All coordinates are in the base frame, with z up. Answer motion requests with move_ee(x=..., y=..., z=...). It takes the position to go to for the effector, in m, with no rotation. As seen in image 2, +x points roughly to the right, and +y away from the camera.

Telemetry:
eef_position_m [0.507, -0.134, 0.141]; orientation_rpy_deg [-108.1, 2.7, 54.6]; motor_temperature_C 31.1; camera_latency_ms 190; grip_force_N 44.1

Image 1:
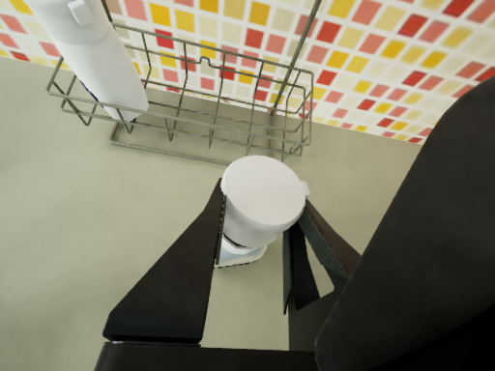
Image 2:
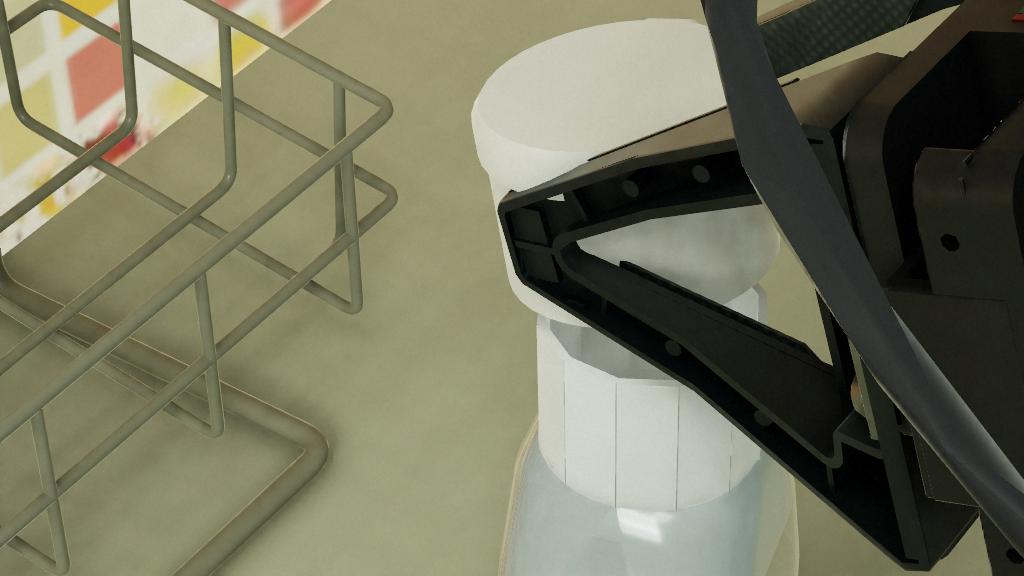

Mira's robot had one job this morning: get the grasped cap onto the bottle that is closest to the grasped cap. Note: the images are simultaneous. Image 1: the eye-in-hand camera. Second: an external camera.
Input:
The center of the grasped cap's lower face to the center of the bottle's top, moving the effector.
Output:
move_ee(x=0.508, y=-0.136, z=0.133)
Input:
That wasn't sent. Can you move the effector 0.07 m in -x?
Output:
move_ee(x=0.437, y=-0.134, z=0.141)
